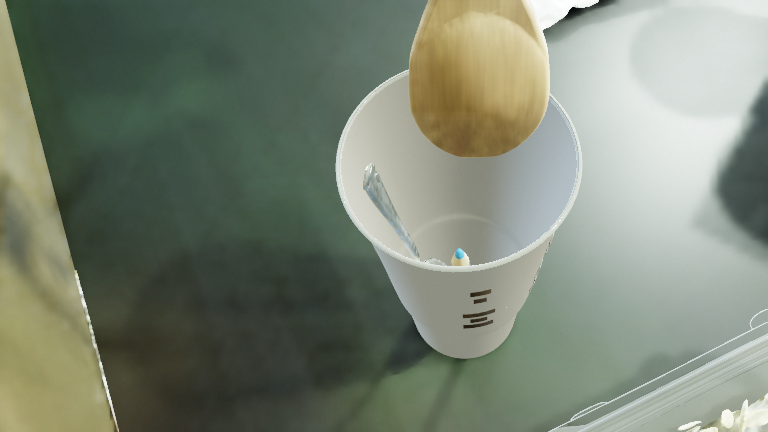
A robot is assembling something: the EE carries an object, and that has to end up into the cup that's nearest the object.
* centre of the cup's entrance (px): (456, 157)
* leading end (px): (478, 153)
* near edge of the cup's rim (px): (458, 266)
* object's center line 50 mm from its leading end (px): (477, 55)
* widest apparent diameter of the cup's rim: 237 px
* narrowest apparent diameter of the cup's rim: 202 px
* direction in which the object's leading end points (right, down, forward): [0.09, 0.57, 0.81]
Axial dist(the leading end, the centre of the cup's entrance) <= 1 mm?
no
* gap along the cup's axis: 2.10 cm
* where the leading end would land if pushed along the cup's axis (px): (478, 181)
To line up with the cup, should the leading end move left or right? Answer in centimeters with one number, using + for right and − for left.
-0.83
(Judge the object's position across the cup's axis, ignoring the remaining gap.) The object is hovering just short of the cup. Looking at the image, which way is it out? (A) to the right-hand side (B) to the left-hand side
A
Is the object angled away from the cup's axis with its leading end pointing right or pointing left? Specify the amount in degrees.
0°
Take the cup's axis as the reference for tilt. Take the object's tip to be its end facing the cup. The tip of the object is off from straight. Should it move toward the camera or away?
away
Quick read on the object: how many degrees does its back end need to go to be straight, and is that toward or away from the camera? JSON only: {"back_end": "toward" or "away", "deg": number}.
{"back_end": "toward", "deg": 8}
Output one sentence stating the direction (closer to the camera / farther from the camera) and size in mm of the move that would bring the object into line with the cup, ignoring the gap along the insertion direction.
Move it 11.1 mm farther from the camera.
